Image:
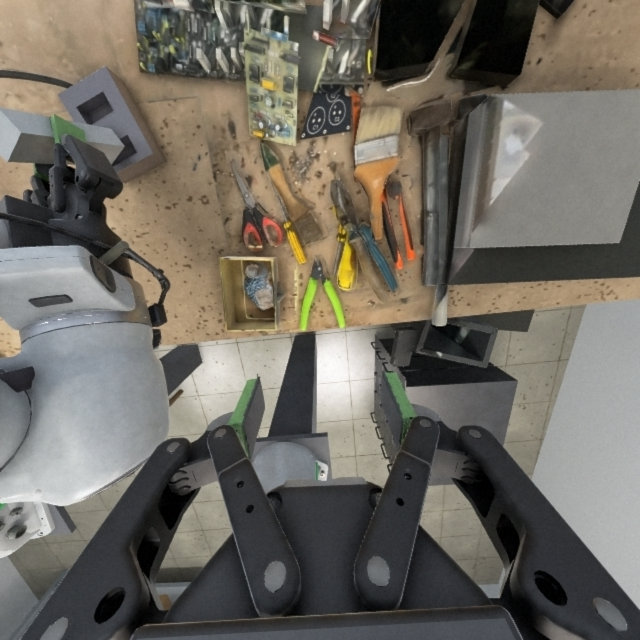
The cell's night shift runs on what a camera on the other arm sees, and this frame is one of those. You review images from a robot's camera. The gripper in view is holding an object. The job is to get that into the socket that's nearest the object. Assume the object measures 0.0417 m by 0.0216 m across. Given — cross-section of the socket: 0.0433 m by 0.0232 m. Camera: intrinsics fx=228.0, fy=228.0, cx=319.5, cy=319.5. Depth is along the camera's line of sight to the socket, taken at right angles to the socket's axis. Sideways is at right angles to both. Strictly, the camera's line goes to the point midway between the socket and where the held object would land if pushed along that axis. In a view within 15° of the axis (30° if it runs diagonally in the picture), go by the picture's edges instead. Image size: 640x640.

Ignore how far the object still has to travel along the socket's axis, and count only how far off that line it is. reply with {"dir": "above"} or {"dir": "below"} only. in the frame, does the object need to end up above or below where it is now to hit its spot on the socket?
{"dir": "above"}

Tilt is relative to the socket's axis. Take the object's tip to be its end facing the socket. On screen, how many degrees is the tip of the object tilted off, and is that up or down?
17°, up

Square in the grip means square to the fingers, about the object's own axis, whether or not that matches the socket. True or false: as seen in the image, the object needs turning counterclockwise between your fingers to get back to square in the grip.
False

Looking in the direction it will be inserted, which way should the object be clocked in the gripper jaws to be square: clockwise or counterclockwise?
Clockwise

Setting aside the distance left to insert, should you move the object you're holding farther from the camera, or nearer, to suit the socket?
Nearer

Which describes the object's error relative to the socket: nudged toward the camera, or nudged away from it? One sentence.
It's nudged away from the camera.

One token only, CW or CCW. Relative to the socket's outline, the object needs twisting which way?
CW

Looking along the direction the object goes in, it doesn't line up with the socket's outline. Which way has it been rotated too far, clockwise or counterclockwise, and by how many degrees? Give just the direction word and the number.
counterclockwise 8

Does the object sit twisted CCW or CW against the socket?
It sits twisted 8° CCW.
